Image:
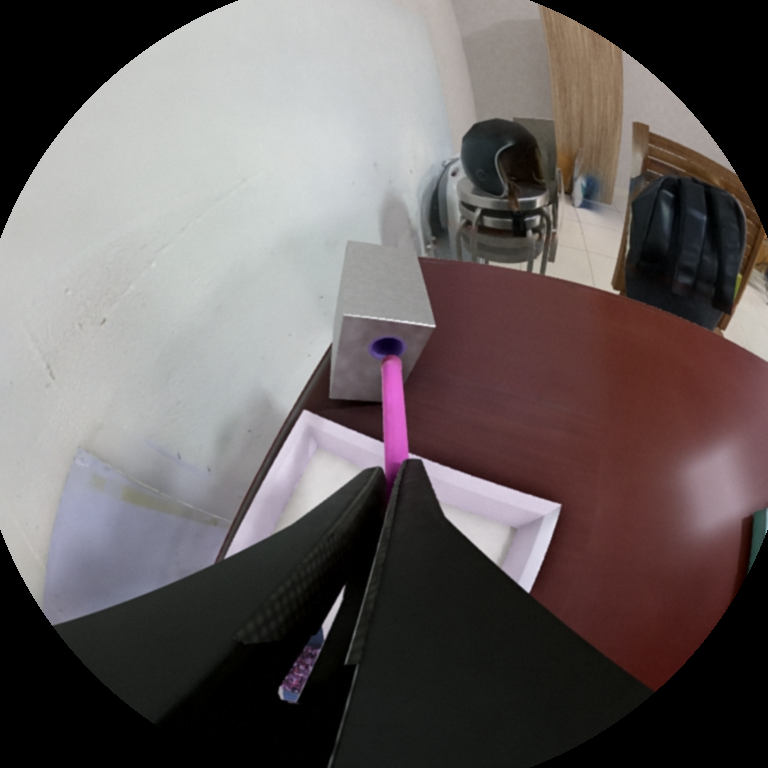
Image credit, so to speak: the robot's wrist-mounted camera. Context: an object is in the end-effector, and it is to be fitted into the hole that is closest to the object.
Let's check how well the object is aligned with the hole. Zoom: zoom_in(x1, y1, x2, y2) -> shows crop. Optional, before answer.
zoom_in(290, 300, 430, 440)
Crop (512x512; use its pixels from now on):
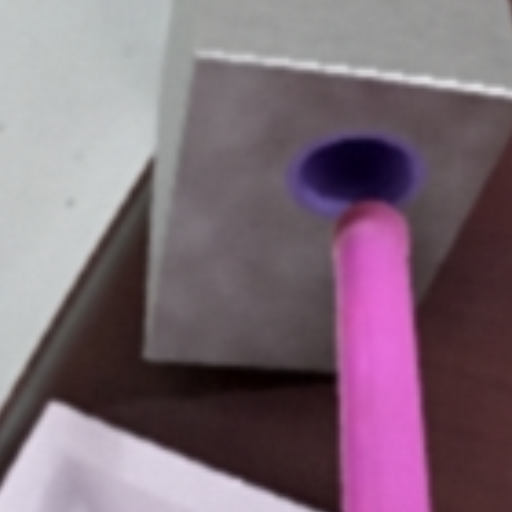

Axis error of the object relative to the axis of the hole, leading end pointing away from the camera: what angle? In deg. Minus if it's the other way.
+8

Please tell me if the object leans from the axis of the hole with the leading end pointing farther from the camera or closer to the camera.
farther

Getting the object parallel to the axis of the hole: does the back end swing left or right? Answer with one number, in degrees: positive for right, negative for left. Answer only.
+1

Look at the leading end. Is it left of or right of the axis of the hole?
right

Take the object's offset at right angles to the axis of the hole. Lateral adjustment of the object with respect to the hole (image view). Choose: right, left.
Left

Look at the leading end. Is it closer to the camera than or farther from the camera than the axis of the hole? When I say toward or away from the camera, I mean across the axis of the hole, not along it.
closer
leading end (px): [369, 221]
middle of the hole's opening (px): [356, 177]
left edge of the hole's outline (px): [296, 183]
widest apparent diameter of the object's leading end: 75 px
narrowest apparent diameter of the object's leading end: 53 px
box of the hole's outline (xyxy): [296, 137, 415, 214]
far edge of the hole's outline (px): [359, 213]
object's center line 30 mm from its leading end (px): [384, 472]
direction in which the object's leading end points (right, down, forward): [-0.03, -0.77, 0.64]
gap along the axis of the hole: 10.1 mm
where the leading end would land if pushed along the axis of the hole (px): [361, 147]
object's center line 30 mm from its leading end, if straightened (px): [394, 493]
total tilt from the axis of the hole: 8°
